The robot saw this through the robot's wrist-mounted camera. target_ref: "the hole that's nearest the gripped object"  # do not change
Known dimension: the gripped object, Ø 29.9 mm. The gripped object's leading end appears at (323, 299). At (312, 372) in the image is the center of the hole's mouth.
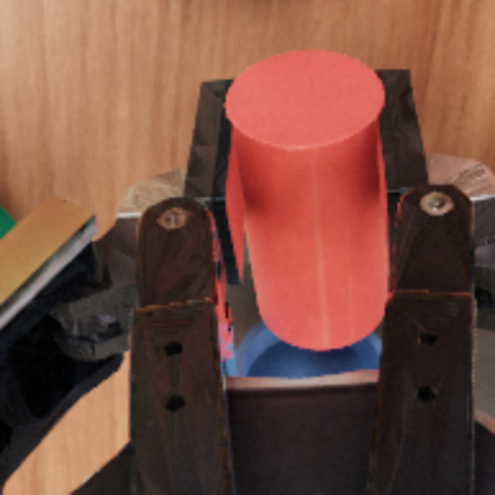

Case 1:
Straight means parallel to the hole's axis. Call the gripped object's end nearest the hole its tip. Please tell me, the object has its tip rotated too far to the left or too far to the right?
Too far to the right.
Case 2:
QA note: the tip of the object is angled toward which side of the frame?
Right
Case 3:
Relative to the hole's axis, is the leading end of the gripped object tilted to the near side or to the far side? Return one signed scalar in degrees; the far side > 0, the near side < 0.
-5.9
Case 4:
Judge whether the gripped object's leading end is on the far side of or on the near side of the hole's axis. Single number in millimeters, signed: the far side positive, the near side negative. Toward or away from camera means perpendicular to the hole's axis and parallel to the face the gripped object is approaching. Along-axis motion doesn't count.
18.0
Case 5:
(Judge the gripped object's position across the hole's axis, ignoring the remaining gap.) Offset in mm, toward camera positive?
-18.0 mm
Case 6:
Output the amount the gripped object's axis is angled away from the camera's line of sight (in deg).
38.8°
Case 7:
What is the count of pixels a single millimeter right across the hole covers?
4.5
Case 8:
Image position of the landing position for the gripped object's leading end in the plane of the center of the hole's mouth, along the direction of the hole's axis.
(322, 305)
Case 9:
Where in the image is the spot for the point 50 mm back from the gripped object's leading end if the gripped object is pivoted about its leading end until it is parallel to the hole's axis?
(335, 158)
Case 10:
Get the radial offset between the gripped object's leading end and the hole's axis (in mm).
18.1 mm
